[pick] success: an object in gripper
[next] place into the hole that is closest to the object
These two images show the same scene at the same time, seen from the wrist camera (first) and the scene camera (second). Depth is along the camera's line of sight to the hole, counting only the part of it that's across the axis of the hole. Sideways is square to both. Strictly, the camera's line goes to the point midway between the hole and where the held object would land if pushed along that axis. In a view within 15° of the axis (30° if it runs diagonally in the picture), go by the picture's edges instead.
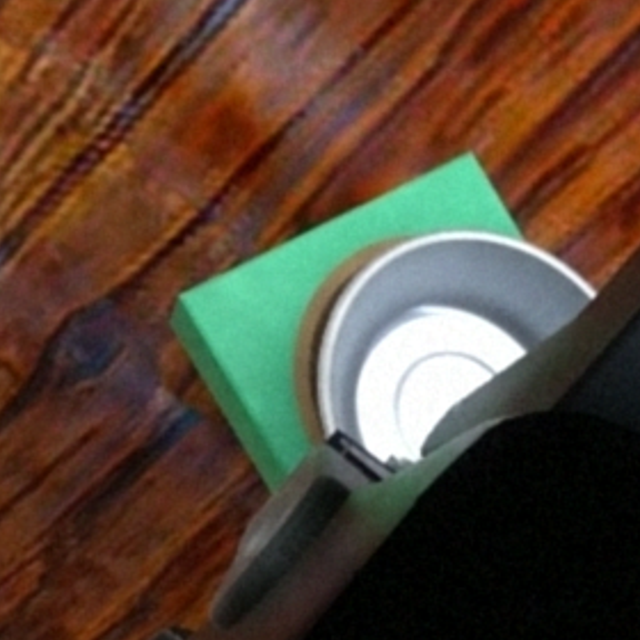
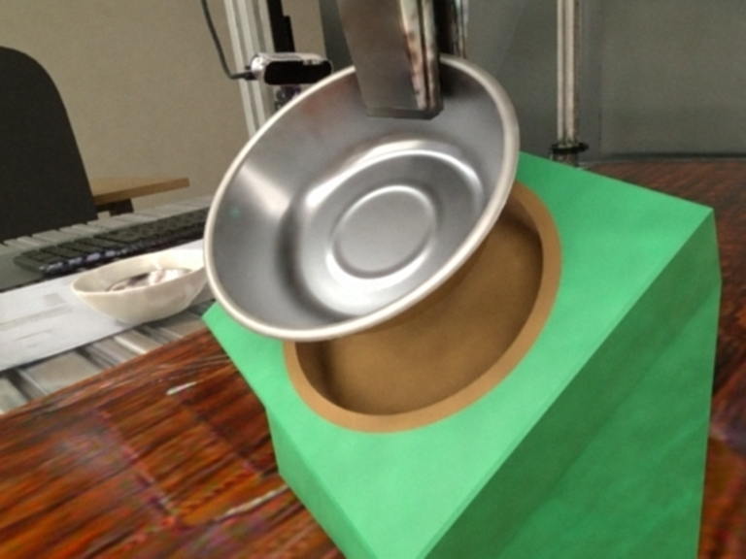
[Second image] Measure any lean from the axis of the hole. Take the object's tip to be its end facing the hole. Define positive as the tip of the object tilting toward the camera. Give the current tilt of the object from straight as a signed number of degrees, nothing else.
-7
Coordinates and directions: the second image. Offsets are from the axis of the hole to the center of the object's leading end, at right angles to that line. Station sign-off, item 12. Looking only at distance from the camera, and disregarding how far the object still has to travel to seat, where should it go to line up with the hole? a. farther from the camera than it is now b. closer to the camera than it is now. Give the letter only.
b
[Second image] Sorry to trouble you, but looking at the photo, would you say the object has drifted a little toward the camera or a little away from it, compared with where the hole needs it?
away
